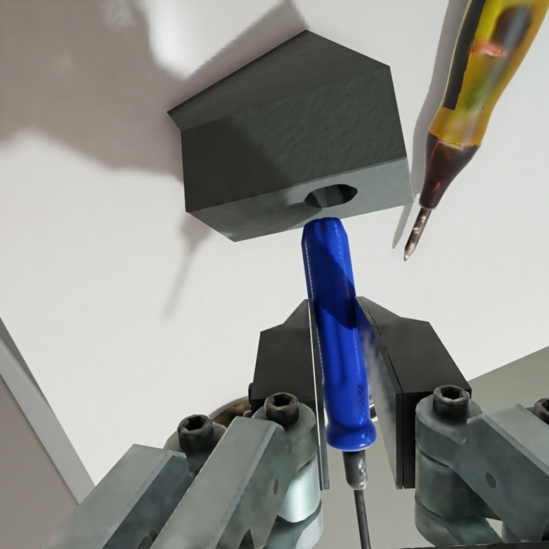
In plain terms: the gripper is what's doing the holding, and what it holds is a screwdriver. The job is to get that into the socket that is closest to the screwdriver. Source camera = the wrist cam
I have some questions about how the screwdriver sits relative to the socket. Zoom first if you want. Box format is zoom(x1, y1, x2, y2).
zoom(160, 70, 450, 360)
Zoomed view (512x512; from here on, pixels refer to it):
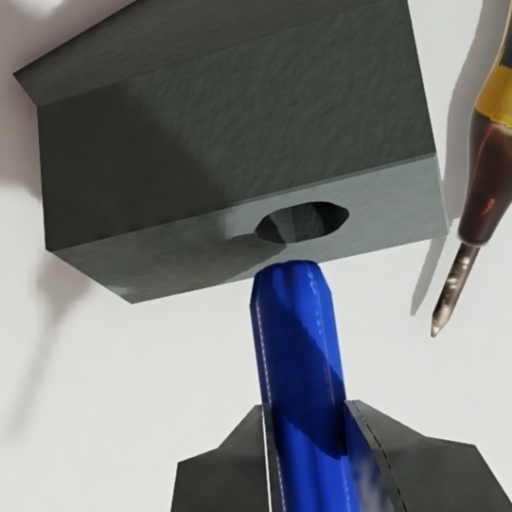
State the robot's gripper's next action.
Swing the screwdriver's rear end 11° closer to the camera, pivoting on its leading end. Move the screwdriver 3.5 mm right and 2.7 mm closer to the camera. Then slide it straight in.
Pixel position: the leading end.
(285, 264)
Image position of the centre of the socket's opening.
(301, 223)
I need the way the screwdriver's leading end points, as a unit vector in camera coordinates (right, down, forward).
[-0.13, -0.99, 0.06]
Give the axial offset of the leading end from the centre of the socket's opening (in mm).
5.7
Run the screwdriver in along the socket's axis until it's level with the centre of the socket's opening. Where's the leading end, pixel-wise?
(281, 233)
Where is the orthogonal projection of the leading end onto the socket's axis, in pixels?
(306, 255)
